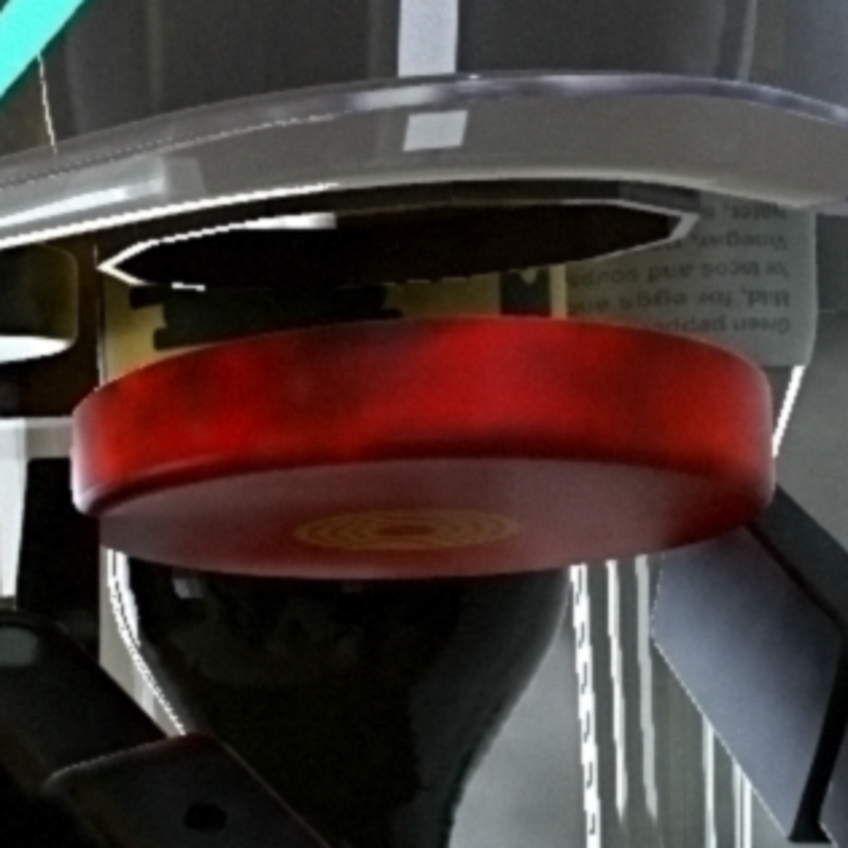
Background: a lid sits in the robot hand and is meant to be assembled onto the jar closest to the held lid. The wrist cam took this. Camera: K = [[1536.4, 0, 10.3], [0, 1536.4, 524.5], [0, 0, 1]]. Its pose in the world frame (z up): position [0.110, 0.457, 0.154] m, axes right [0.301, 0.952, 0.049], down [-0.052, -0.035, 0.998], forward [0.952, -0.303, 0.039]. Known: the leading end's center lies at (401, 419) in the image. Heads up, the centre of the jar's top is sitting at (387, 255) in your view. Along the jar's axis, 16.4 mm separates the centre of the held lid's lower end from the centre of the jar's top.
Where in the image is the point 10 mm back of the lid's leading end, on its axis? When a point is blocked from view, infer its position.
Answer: (405, 520)
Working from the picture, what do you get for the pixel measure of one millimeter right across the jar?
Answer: 10.4
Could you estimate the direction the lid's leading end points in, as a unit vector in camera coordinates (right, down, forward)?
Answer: [0.01, -0.98, 0.19]
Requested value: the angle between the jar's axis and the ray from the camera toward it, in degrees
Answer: 83
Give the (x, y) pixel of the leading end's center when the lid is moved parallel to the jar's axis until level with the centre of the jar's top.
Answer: (395, 249)
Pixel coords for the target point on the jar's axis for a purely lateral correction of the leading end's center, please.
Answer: (393, 420)
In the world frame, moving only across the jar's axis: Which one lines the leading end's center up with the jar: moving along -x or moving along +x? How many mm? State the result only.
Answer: 5 mm +x
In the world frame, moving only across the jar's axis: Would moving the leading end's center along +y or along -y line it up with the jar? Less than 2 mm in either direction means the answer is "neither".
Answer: neither
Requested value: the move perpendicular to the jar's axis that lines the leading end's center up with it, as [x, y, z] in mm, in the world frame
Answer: [4.7, -1.1, 0.0]
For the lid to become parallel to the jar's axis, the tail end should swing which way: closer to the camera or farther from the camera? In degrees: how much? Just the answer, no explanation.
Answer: 13° farther
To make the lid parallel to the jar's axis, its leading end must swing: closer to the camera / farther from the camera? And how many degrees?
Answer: 13° closer
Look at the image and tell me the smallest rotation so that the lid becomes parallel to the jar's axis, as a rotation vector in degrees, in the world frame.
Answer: [1, 13, 0]
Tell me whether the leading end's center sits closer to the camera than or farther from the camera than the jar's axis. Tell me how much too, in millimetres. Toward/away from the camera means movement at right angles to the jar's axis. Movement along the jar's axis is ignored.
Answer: Can't tell exactly from this view: somewhere between 13 mm closer and 3 mm closer. I'd look again from closer, or from another side.
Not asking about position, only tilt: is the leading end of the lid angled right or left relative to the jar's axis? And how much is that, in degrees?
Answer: 0°
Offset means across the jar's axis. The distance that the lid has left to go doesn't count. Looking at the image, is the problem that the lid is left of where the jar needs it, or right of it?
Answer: It's right of it.
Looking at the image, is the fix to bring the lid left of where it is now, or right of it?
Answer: The fix is to bring it left.
